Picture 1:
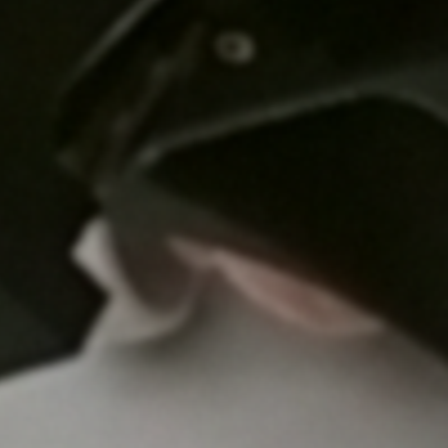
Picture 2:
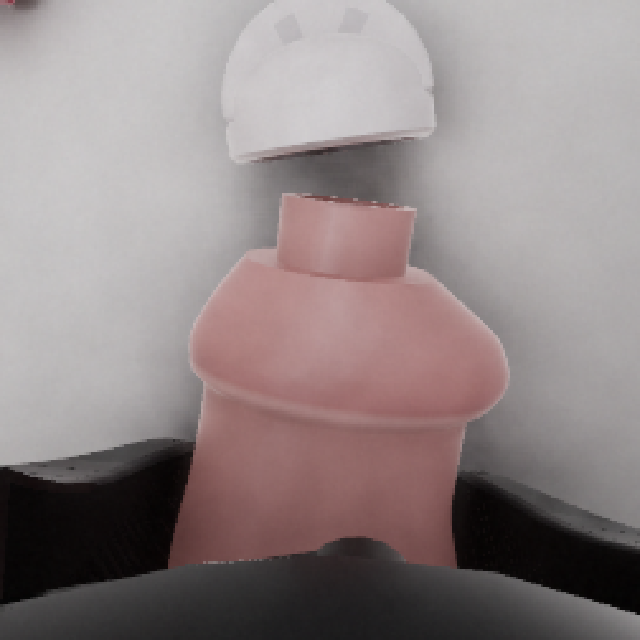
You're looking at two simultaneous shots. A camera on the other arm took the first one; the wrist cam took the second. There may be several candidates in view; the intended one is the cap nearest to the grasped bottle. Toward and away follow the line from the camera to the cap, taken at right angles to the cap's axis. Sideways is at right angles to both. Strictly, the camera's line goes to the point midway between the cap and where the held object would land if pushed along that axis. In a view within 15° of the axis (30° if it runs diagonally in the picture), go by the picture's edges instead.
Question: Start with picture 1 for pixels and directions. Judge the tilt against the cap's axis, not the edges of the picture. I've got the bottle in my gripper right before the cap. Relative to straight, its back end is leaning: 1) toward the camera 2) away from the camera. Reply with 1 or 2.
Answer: 1
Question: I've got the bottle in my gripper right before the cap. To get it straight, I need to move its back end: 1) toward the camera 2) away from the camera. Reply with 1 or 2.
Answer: 2
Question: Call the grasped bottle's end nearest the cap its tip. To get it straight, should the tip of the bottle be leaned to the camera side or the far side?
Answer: Lean it 12° to the camera side.
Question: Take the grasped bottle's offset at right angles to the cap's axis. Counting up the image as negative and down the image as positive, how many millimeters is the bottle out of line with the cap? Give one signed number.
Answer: -2.2 mm
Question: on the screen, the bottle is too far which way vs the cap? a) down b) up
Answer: b
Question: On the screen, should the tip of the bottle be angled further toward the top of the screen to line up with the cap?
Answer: No
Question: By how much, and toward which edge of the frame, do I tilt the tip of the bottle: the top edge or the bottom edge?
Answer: 8° toward the bottom edge
